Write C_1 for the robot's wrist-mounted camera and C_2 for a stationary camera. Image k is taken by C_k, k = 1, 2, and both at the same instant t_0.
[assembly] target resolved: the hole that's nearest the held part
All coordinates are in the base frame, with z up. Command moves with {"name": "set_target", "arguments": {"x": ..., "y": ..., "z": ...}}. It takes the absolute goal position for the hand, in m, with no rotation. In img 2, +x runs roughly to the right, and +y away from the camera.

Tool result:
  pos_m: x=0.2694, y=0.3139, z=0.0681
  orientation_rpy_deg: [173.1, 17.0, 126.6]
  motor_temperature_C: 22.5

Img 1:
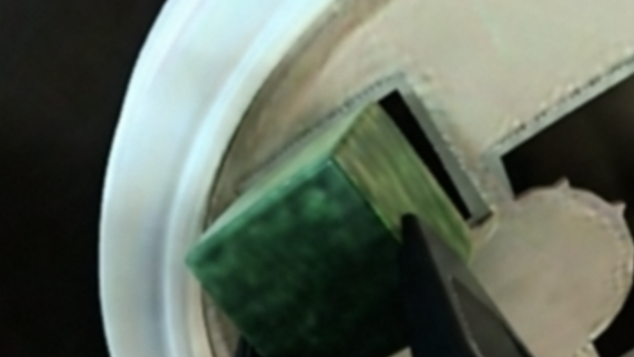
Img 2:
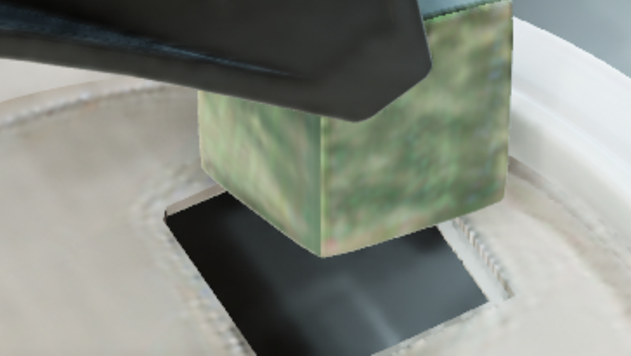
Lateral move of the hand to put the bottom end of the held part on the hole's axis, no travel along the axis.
{"name": "set_target", "arguments": {"x": 0.2670, "y": 0.3111, "z": 0.0681}}
